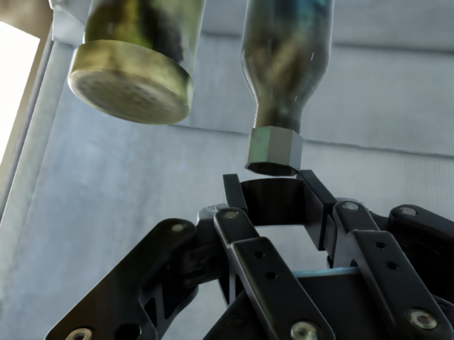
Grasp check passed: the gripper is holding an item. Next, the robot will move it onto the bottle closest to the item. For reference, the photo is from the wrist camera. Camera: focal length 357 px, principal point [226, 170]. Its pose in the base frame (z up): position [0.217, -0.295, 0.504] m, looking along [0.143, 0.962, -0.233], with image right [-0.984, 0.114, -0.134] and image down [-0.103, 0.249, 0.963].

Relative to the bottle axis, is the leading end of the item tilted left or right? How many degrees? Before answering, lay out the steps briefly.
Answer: Leading end at [269, 182]
20 mm back along its center line: [272, 226]
If it were straight, that would be at [265, 226]
The difference has a component of 7.3 px right
At about 2.24 px/mm, that's 7.3 / 2.24 = 3.3 mm
Its rear end leans asin(3.3 / 20) = 9° that way, so its leading end points left
Final answer: 9° left

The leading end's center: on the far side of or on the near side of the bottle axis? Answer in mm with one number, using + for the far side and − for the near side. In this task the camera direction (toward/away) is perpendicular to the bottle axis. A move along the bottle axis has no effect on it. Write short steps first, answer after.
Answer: Leading end at [269, 182], bottle at [271, 170]
Gap along the axis ≈ 5.3 mm
Pushed straight on, it lands at [271, 171]
Its miss has a component of 1.9 px to the far side
Scale that way ≈ 0.53 px/mm
Offset = 1.9 / 0.53 = 3.6 mm
Final answer: 3.6

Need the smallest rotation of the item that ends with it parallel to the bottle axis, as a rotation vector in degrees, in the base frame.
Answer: [4, 9, 0]

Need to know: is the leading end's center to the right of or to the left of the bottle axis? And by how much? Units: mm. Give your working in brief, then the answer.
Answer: Leading end at [269, 182], bottle at [271, 170]
Gap along the axis ≈ 5.3 mm
Pushed straight on, it lands at [271, 171]
Its miss has a component of 0.2 px right
Scale that way ≈ 2.19 px/mm
Offset = 0.2 / 2.19 = 0.1 mm
Final answer: 0.1 mm right

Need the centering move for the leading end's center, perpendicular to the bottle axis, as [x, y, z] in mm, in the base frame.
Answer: [0.0, -3.5, 0.0]

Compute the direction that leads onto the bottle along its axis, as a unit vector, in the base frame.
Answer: [0.00, 0.00, -1.00]

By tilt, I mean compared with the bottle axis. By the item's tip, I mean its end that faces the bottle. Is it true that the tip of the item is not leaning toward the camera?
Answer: No

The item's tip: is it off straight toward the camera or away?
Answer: Toward, by 4°.

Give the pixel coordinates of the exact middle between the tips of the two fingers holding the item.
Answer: [265, 191]

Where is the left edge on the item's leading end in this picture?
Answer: [236, 184]

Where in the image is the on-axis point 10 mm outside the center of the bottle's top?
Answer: [268, 191]

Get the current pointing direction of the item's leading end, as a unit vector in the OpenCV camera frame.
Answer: [-0.04, -0.98, 0.18]

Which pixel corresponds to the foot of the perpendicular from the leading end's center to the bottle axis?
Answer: [269, 181]

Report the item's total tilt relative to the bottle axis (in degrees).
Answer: 10
